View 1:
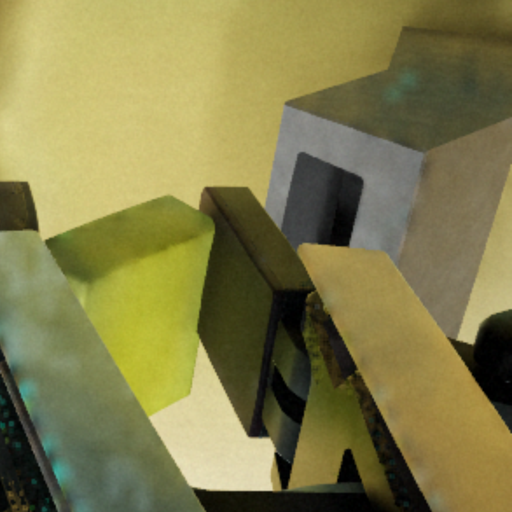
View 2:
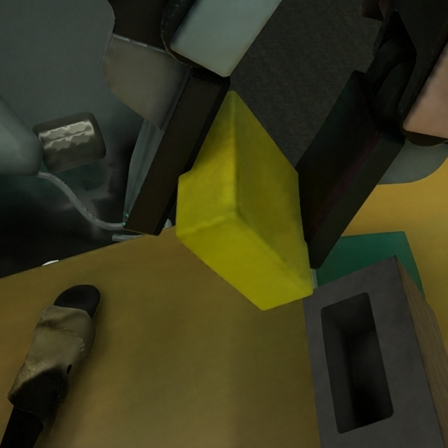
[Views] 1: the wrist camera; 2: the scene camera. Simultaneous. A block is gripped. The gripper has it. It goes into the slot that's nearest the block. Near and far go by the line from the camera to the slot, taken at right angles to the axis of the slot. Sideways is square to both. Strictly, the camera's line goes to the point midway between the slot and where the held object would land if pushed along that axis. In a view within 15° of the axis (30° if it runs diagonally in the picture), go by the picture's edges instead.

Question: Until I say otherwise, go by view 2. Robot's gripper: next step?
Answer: Turn the block 2 degrees counterclockwise, as seen from its back end. Shift the block 5.4 mm left and 3.7 mm toward the camera. Then push it straight in.
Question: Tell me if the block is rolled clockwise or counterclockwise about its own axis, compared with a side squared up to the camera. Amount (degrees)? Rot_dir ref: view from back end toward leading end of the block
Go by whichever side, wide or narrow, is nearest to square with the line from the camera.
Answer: clockwise, 28 degrees
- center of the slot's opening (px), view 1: [310, 252]
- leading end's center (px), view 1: [181, 295]
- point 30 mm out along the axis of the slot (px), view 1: [201, 300]
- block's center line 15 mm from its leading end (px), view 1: [114, 327]
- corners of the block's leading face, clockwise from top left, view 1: [167, 189], [227, 219], [194, 394], [142, 360]
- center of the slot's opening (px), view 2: [353, 357]
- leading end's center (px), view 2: [284, 242]
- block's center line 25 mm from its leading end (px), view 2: [218, 168]
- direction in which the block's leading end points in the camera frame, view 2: [0.40, 0.60, 0.69]
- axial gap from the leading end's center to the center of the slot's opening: 39.9 mm
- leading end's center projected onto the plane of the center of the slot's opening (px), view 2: [361, 332]
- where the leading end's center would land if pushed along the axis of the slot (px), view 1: [332, 230]
